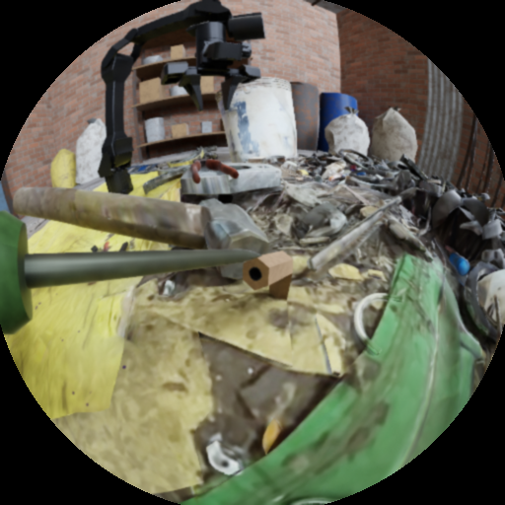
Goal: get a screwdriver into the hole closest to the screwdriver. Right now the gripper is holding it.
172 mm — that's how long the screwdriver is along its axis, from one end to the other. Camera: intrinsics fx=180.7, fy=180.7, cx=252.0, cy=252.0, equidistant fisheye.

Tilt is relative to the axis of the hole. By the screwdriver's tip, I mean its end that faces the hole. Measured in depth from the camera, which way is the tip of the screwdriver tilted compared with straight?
Away from the camera
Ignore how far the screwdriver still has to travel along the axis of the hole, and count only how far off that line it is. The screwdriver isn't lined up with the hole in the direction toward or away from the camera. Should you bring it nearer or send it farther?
Farther
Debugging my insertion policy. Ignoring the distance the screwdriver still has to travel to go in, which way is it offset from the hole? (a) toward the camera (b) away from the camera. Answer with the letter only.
a
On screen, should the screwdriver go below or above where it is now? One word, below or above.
below
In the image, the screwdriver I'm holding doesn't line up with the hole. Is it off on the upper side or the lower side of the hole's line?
upper
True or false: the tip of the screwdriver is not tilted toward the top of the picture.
True
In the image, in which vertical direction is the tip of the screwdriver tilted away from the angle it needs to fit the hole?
Down
